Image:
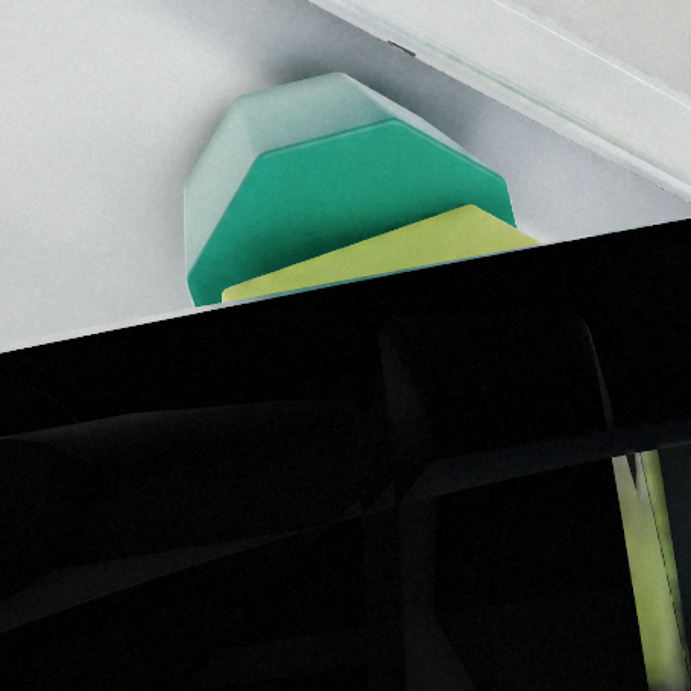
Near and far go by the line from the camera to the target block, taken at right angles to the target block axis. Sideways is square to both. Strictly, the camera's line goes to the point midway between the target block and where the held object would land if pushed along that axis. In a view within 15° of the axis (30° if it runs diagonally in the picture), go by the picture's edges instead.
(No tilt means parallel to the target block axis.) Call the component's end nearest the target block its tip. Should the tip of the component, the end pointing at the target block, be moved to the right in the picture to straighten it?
Yes
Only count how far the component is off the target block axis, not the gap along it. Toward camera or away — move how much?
6.9 mm toward the camera.
